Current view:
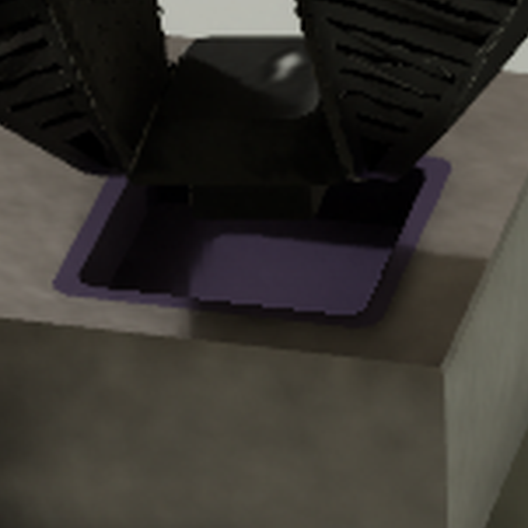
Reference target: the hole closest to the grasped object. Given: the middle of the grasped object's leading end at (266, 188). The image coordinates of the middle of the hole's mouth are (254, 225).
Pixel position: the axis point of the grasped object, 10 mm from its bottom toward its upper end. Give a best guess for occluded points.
(251, 79)
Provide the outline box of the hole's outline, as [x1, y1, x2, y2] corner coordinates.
[73, 136, 431, 317]
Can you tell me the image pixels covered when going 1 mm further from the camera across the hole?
6.4
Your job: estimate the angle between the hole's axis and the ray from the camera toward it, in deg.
59
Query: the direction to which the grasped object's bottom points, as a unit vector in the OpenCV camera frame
[0.11, 0.88, 0.47]
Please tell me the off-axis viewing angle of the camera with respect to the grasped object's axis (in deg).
62
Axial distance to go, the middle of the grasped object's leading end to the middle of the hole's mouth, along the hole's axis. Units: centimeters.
0.55 cm
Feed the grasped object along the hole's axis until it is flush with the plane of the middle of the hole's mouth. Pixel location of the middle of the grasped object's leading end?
(267, 247)
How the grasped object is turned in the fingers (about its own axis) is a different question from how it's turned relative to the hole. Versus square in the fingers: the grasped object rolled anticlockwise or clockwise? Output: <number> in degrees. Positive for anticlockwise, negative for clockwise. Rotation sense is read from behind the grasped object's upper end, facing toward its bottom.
0
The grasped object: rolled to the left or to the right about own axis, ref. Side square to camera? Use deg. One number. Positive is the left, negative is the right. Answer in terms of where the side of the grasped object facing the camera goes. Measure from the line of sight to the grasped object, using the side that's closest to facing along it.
16
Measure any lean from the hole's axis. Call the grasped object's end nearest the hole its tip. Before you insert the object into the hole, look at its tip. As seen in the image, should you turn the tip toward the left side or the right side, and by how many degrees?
The left side, 5 degrees
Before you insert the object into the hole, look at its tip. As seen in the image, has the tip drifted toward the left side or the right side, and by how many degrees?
The right side, 5 degrees
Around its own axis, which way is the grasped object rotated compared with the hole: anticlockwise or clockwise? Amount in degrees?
2 degrees anticlockwise
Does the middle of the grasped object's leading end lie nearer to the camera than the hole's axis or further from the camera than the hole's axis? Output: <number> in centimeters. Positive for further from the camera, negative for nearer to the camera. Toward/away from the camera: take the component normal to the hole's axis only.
-0.35
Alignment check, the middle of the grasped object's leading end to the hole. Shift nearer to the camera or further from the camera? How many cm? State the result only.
0.35 cm further
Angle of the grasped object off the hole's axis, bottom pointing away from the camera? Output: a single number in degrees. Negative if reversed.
-2
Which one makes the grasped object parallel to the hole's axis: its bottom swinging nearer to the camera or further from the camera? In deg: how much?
2 degrees further
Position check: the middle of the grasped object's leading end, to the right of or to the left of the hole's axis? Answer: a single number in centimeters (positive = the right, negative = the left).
0.10
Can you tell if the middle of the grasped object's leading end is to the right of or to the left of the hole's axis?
right
